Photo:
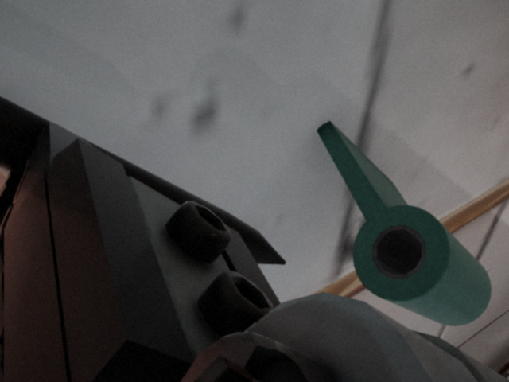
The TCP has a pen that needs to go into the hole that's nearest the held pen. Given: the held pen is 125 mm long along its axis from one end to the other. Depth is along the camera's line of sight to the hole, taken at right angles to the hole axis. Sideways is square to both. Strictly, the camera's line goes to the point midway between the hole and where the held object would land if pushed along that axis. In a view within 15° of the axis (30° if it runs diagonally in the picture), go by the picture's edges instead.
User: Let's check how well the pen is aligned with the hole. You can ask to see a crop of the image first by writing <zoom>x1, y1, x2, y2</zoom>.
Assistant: <zoom>170, 82, 470, 382</zoom>
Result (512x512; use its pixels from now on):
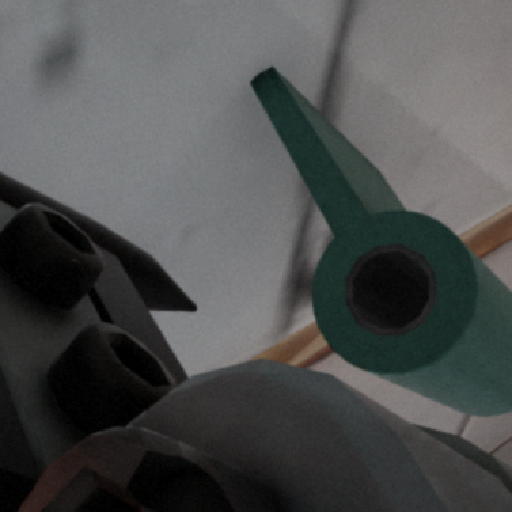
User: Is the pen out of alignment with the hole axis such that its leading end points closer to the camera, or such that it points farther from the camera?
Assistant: Closer
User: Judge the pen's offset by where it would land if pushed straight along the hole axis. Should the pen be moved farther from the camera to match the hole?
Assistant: No
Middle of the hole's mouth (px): (390, 289)
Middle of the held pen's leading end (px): (194, 308)
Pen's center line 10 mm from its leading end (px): (149, 287)
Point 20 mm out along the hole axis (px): (345, 259)
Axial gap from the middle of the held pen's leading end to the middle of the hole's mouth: 29 mm
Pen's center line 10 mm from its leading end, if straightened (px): (157, 293)
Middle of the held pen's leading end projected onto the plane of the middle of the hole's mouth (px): (280, 343)
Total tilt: 8°
